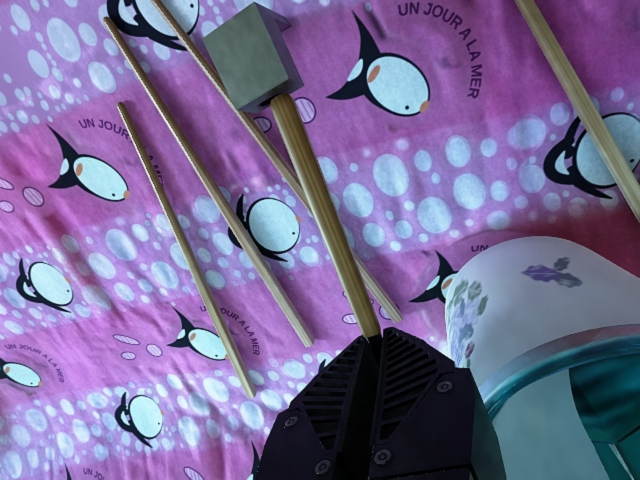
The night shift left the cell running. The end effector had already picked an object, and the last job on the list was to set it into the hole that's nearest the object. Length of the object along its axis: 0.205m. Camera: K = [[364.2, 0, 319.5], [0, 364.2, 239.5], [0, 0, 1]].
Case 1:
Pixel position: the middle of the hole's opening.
[272, 99]

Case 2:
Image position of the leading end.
[279, 96]

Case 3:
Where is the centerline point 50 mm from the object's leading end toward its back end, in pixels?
[323, 207]

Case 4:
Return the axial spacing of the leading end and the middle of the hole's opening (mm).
1.7 mm

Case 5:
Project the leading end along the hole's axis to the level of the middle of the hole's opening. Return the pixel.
[277, 93]

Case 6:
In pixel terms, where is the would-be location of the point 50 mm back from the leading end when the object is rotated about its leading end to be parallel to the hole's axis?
[329, 205]

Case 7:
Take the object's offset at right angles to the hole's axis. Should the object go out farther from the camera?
Yes

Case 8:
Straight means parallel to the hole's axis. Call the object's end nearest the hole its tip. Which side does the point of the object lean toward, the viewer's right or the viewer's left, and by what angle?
The viewer's right, 3°

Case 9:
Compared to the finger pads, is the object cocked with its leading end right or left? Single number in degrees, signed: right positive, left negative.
0

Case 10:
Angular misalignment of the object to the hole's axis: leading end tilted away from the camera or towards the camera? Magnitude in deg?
Away, 8°

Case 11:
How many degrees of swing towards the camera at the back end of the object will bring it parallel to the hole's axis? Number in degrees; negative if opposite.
-8

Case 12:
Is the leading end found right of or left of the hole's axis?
Right

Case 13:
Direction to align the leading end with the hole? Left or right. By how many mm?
Left, 3.4 mm

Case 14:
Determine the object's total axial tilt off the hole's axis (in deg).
8°
